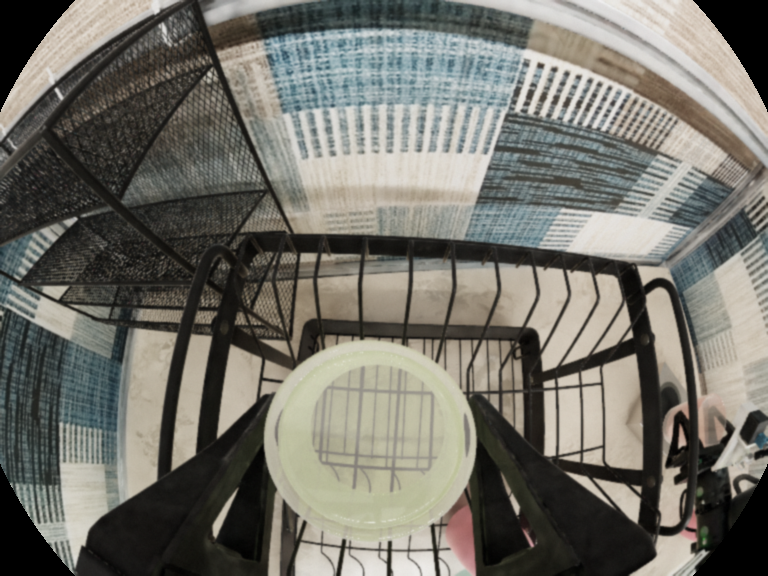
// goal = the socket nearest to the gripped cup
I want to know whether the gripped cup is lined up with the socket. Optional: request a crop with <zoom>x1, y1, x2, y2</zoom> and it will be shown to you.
<zoom>590, 360, 730, 500</zoom>
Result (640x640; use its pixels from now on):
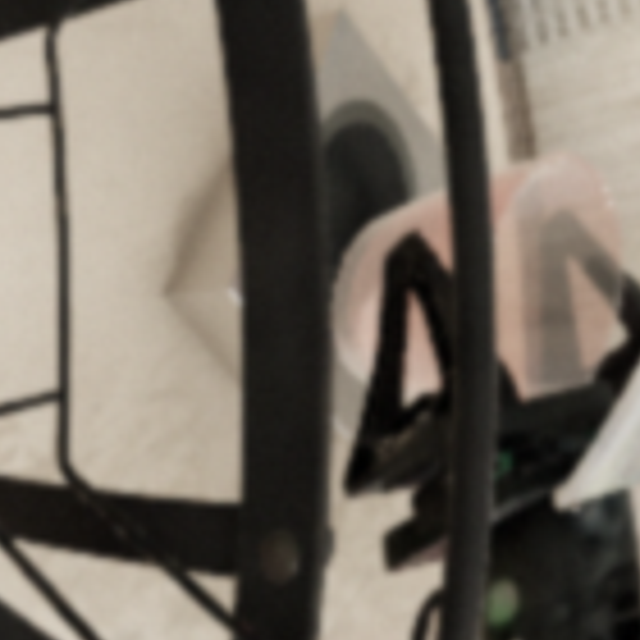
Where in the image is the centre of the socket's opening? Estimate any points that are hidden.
(360, 217)
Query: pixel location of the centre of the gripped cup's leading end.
(385, 297)
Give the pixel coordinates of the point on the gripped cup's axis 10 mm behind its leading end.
(402, 297)
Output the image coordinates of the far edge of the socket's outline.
(408, 211)
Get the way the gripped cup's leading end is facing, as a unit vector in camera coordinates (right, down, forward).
[0.21, 0.39, 0.90]
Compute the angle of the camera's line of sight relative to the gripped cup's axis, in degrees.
44
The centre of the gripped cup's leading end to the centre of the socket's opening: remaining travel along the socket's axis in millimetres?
16.1 mm
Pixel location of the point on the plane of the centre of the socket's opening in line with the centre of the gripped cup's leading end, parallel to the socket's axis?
(354, 301)
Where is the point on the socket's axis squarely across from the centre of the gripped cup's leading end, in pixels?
(391, 211)
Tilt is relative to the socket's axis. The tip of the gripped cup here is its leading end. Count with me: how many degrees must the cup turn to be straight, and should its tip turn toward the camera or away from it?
12 degrees, toward the camera.
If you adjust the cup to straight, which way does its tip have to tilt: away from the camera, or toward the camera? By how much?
Toward the camera, 12 degrees
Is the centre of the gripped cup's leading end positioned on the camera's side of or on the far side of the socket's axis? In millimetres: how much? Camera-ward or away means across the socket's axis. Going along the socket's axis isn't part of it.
Unclear from this view: somewhere between 9.0 mm to the camera's side and 5.0 mm to the far side. I'd look again from closer, or from another side.
